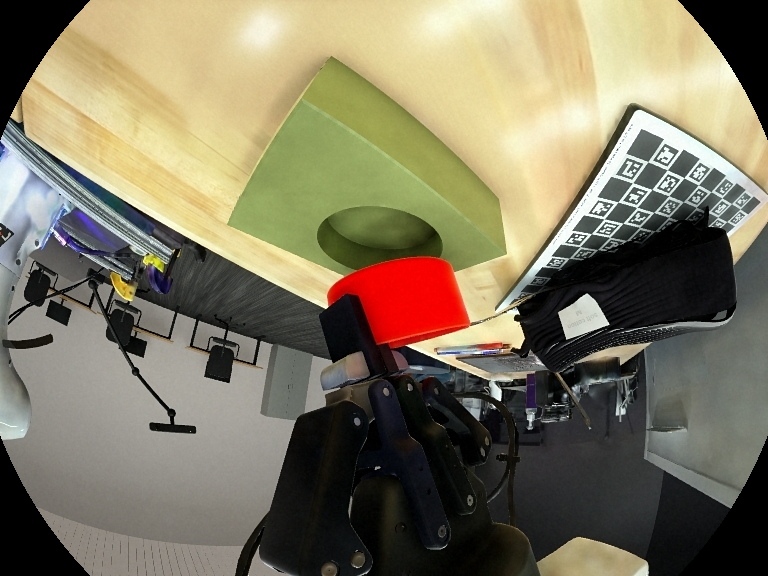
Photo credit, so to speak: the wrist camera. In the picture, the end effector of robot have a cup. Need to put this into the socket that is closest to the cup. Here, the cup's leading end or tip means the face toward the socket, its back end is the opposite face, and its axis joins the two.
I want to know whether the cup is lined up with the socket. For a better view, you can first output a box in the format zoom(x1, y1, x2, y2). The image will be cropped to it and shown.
zoom(280, 140, 580, 440)
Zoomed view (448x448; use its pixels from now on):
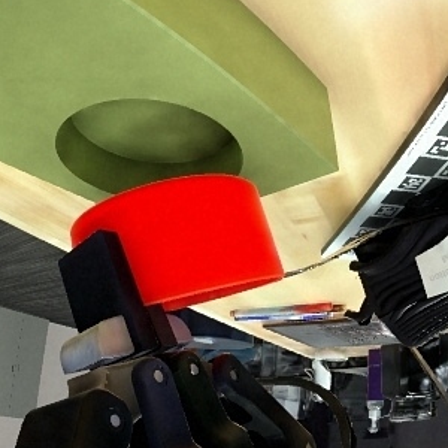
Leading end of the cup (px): (163, 210)
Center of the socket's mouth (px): (148, 159)
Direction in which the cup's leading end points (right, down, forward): [-0.22, -0.94, 0.25]
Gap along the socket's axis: 19.7 mm
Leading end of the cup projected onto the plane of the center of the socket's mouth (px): (167, 165)

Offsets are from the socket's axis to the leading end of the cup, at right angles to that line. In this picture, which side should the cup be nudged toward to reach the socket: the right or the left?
It should be nudged toward the left.

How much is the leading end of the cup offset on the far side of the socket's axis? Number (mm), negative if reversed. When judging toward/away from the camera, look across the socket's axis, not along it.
2.4

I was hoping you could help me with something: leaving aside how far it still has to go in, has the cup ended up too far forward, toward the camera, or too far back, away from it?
back

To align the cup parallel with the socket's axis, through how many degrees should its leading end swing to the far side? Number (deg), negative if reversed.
7.6

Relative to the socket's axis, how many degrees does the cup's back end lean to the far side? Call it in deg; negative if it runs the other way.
7.6

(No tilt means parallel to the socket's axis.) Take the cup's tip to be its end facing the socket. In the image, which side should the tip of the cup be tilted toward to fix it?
Right

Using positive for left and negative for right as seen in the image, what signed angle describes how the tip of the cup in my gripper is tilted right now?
19.0°
